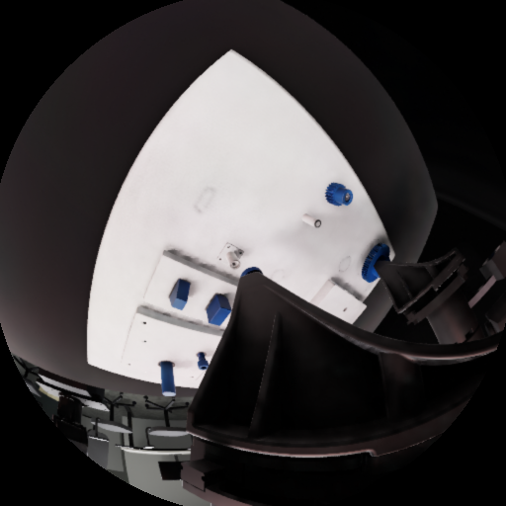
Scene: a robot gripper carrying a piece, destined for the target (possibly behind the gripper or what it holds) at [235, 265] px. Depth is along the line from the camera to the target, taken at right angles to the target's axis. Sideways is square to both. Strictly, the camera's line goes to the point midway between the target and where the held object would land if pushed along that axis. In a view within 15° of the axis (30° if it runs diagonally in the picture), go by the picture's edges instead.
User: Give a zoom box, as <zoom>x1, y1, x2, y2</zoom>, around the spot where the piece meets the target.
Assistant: <zoom>200, 230, 300, 330</zoom>
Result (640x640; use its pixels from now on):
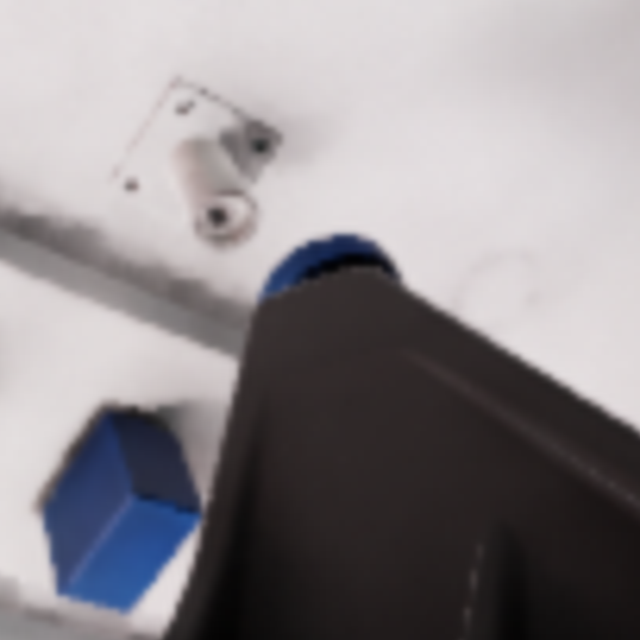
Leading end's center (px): (325, 293)
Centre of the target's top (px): (227, 222)
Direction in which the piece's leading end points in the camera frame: [-0.36, -0.49, 0.79]
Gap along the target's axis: 29 mm
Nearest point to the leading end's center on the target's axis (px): (305, 365)
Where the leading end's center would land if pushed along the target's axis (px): (242, 159)
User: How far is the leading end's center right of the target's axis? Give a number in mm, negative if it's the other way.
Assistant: 5
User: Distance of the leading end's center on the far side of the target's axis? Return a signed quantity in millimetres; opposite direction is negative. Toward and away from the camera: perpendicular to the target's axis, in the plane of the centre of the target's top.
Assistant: -7
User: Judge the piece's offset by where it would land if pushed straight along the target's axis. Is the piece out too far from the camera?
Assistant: No
